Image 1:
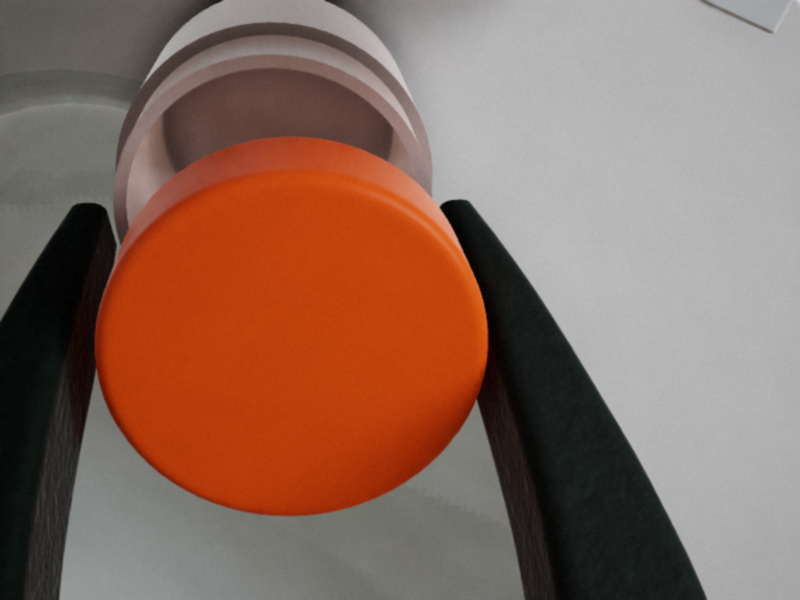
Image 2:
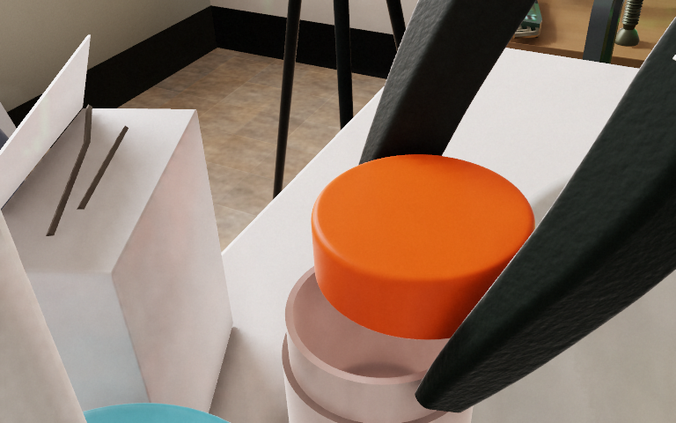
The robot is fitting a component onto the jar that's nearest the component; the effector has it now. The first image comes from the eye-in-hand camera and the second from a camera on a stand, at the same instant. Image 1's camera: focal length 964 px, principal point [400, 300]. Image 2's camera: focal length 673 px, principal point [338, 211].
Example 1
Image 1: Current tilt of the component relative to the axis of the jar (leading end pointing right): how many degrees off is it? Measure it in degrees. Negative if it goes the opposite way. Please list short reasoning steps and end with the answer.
Leading end at [294, 307]
10 mm back along its center line: [295, 337]
If it were straight, that would be at [294, 338]
The difference has a component of 1.2 px right
At about 6.87 px/mm, that's 1.2 / 6.87 = 0.2 mm
Its back end leans asin(0.2 / 10) = 1° that way, so its leading end points left
Answer: -1
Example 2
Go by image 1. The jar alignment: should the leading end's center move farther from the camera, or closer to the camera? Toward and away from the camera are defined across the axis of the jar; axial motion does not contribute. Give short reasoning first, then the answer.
Image 1: leading end at [294, 307], jar at [275, 213]
Image 2: leading end at [419, 263], jar at [380, 308]
Let g be the gap along the axis, d the offset away from image 1's camera, and s the offset to the right in image 1
s ≈ 3.1 mm
In image 1 it looks 14.4 mm out along the axis: 0.36 g + 0.93 d - 0.03 s = 14.4
In image 2 it looks 11.8 mm out along the axis: 0.71 g + 0.22 d + 0.67 s = 11.8
Solving: g = 10.1 mm, d = 11.7 mm
Answer: Closer
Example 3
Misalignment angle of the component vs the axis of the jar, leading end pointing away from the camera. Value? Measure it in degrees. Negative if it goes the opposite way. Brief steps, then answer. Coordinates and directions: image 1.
If it were straight, the component would be seen about 26° from end-on
It's seen about 26° from end-on
Its back end leans 26 - 26 = 0°
Answer: 0
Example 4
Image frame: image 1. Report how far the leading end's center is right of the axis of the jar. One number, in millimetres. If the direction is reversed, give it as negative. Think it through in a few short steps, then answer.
Leading end at [294, 307], jar at [275, 213]
Gap along the axis ≈ 10.1 mm
Pushed straight on, it lands at [294, 280]
Its miss has a component of 19.3 px right
Scale that way ≈ 6.21 px/mm
Offset = 19.3 / 6.21 = 3.1 mm
Answer: 3.1
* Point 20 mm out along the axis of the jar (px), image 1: [273, 264]
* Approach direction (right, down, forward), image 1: [-0.10, -0.44, 0.89]
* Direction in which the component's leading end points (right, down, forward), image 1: [-0.12, -0.43, 0.89]
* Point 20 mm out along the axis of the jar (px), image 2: [380, 249]
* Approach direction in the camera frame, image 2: [0.03, 0.80, 0.59]
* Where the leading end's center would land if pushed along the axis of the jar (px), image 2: [417, 291]
